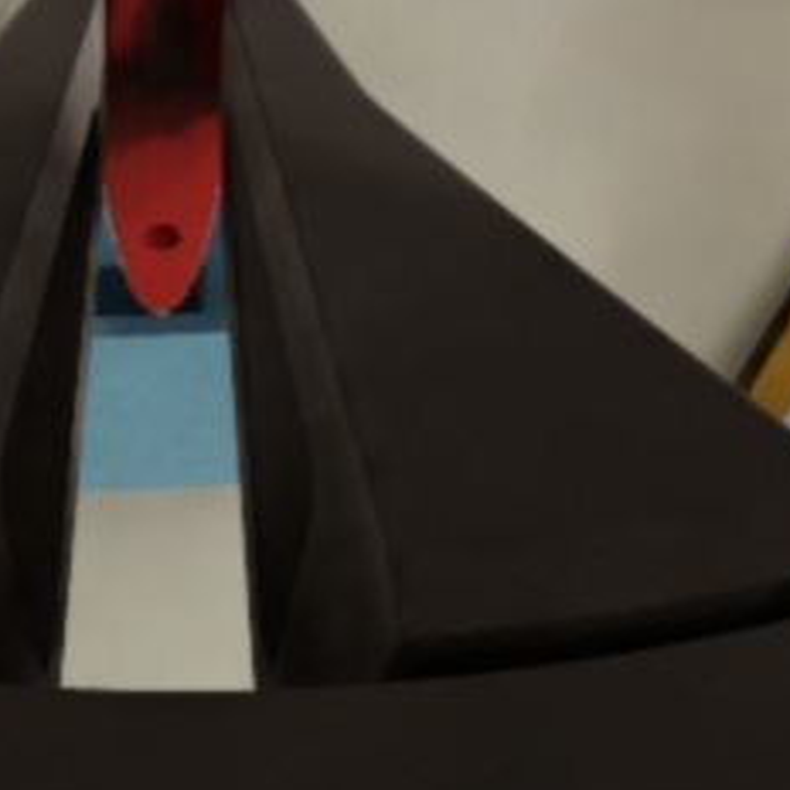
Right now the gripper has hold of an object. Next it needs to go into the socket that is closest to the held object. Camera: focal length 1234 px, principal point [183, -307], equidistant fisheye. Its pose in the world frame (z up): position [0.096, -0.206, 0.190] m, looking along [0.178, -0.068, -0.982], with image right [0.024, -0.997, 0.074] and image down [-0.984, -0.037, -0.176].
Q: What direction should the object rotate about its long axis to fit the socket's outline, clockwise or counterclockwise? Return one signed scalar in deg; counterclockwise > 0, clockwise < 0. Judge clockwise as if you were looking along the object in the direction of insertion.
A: 2
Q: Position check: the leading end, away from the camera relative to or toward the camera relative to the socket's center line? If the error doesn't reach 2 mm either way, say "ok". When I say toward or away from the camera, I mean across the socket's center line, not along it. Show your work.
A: Leading end at [159, 298], socket at [144, 289]
Gap along the axis ≈ 2.3 mm
Pushed straight in, it lands at [158, 310]
Its miss has a component of 19.8 px toward the camera
Scale that way ≈ 6.5 px/mm
Offset = 19.8 / 6.5 = 3.0 mm
Answer: Toward
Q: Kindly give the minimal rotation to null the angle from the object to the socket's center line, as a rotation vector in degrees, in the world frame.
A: [1, 1, -1]
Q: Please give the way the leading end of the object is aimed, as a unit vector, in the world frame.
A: [-0.81, -0.04, -0.58]
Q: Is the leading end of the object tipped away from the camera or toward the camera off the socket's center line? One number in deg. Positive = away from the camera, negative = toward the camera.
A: 1
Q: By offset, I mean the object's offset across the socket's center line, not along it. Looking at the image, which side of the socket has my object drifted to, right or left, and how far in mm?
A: Right, 1.8 mm
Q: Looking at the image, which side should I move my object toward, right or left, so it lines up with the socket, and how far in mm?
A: Left, 1.8 mm
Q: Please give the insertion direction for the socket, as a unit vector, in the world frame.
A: [-0.83, -0.02, -0.56]
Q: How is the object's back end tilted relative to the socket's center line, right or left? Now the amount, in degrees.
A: 1° left
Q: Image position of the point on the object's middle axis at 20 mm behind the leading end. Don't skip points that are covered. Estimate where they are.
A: [161, 186]
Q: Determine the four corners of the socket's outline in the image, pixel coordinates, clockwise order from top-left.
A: [77, 266], [206, 262], [213, 312], [79, 317]
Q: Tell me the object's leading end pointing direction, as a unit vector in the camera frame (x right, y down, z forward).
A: [-0.02, 0.90, 0.43]
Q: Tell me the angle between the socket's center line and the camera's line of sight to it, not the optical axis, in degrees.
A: 38
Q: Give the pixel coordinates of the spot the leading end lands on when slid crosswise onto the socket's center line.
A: [145, 277]
